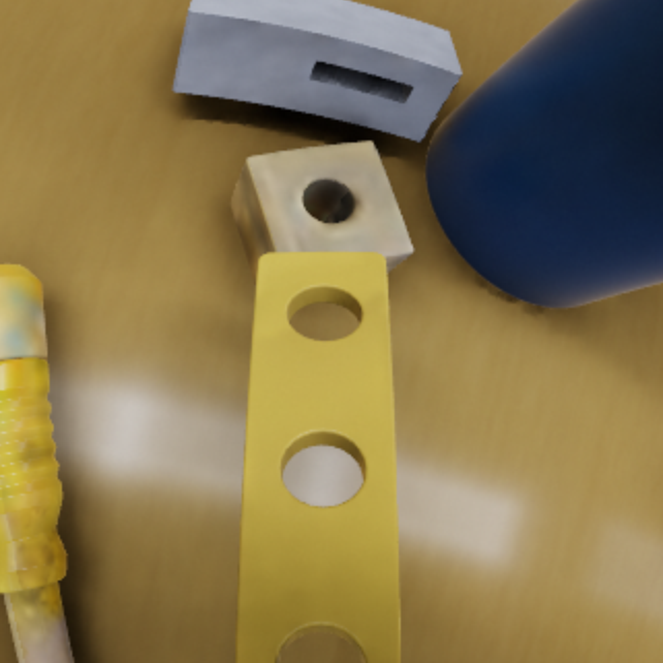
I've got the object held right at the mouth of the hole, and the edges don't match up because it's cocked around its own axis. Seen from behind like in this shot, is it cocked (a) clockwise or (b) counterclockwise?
b
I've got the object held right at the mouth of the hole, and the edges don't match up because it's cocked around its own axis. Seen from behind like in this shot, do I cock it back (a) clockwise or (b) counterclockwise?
a
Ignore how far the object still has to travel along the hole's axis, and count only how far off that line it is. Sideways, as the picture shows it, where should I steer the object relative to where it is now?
Further right
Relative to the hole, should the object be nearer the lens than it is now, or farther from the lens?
Nearer
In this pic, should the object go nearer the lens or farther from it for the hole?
Nearer
